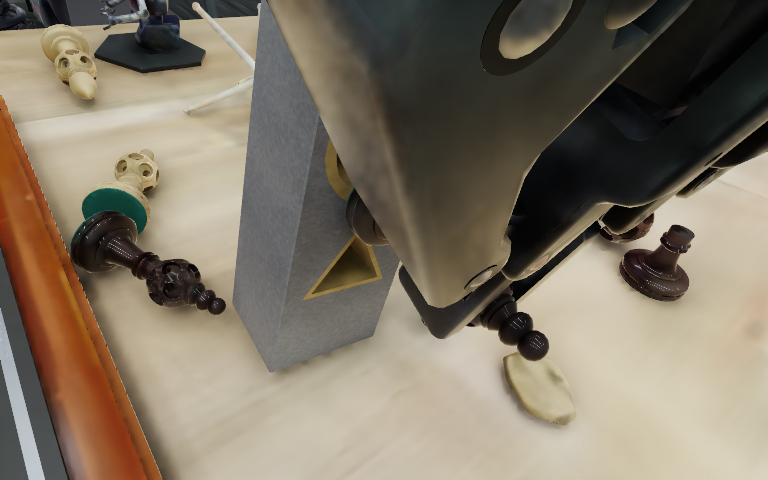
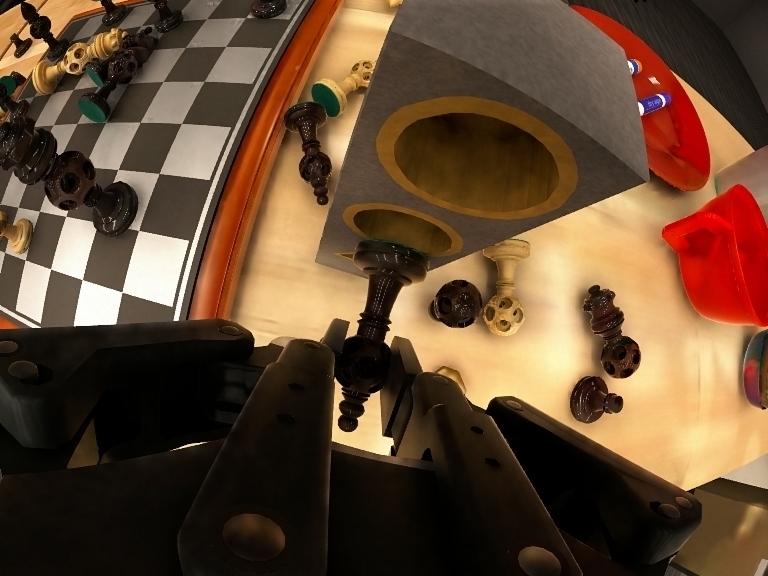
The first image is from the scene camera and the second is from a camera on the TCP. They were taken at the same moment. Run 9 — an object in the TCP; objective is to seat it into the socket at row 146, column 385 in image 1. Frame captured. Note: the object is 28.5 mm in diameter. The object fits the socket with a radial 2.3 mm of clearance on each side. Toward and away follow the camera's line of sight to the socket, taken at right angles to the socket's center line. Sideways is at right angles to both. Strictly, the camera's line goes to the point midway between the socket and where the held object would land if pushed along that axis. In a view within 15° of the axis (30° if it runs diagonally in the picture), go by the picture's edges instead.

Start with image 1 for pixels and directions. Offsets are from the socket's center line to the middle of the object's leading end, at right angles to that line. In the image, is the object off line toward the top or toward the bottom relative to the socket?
Toward the bottom

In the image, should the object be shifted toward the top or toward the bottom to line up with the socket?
Toward the top

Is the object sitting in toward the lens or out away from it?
out

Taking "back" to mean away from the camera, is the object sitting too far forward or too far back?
too far back
